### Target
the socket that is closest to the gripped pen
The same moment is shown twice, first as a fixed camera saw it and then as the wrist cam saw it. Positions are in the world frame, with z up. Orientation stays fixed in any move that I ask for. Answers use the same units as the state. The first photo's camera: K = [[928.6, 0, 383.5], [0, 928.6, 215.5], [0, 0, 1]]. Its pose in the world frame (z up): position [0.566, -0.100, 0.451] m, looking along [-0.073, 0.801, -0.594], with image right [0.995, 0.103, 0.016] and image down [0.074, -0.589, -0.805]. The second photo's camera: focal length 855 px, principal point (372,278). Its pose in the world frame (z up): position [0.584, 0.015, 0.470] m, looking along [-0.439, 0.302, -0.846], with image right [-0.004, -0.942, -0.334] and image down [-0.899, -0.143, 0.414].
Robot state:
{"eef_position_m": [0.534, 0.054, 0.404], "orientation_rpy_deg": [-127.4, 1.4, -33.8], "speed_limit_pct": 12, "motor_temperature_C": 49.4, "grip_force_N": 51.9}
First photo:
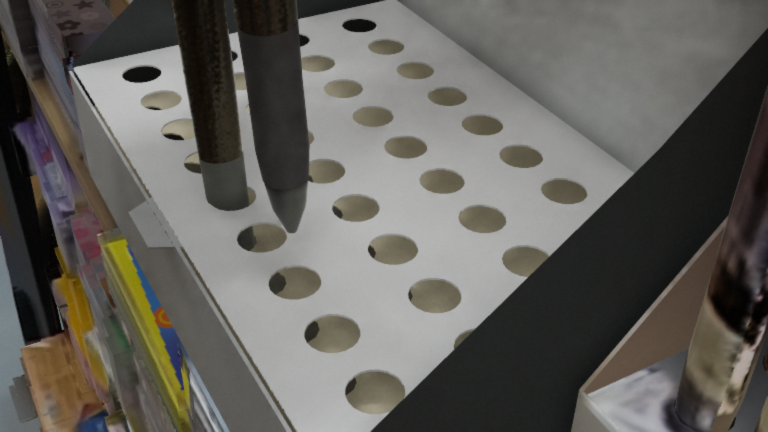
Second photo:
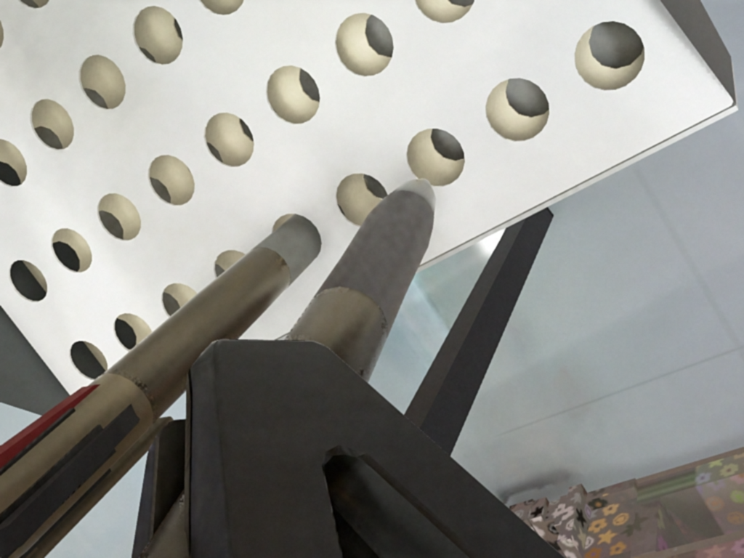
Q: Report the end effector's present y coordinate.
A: 0.054

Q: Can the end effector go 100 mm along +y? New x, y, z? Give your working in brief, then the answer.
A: Now at [0.534, 0.054, 0.404]
Move by [0.000, 0.100, 0.000]
x: 0.534 + 0.000 = 0.534
y: 0.054 + 0.100 = 0.154
z: 0.404 + 0.000 = 0.404
Final answer: [0.534, 0.154, 0.404]

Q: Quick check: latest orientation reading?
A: [-127.4, 1.4, -33.8]

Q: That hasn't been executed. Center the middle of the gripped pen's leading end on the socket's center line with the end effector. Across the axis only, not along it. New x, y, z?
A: [0.533, 0.057, 0.404]
